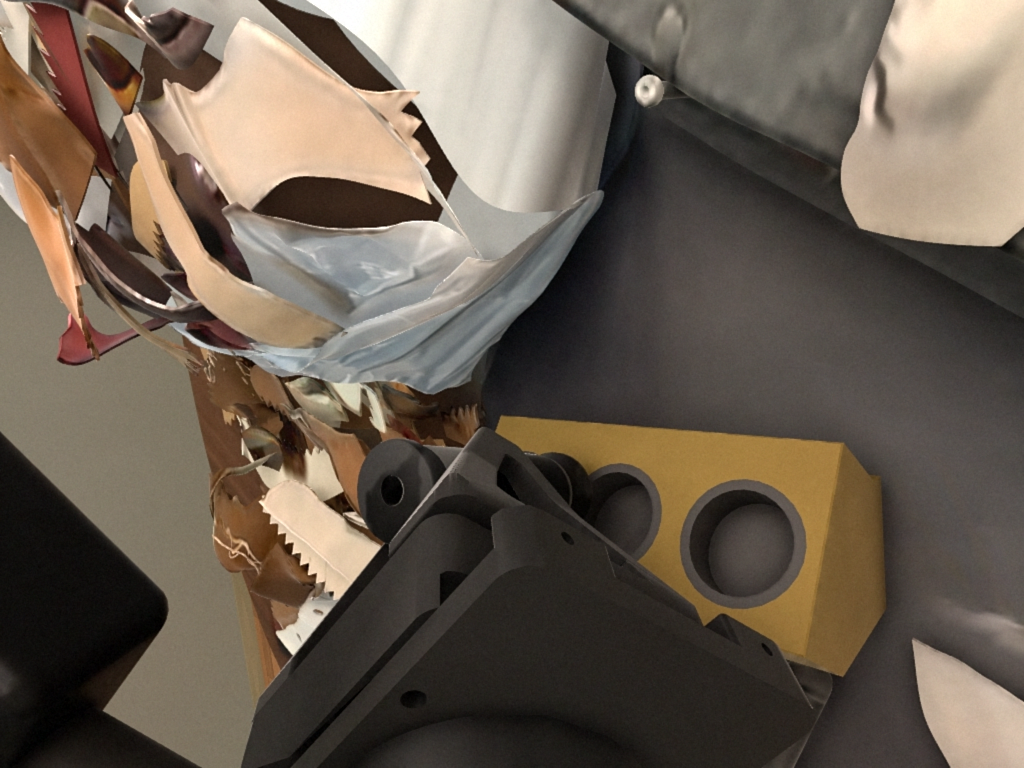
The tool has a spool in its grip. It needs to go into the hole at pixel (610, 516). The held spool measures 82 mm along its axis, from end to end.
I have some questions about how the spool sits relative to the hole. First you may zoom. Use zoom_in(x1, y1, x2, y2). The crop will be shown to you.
zoom_in(330, 220, 780, 670)
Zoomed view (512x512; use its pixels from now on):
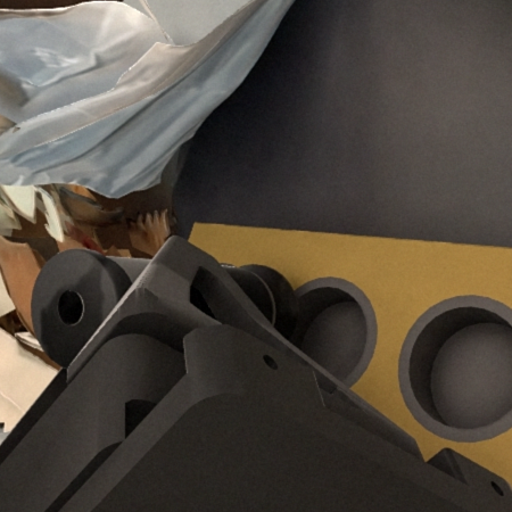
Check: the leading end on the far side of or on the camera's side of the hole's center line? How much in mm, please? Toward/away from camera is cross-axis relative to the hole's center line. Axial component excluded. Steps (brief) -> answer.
Leading end at [260, 311], hole at [319, 337]
Gap along the axis ≈ 6.5 mm
Pushed straight in, it lands at [272, 318]
Its miss has a component of 50.3 px away from the camera
Scale that way ≈ 2.59 px/mm
Offset = 50.3 / 2.59 = 19.4 mm
So: far side, 19.4 mm
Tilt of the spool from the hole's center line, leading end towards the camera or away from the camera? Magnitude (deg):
away, 12 degrees
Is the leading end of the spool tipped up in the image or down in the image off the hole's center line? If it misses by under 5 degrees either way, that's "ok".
up
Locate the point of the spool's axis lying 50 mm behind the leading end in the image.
[159, 310]
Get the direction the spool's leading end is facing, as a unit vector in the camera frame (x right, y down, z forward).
[0.58, 0.14, 0.80]
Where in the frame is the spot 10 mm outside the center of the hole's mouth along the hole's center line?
[301, 326]
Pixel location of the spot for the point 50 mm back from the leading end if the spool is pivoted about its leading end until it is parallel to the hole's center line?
[154, 252]
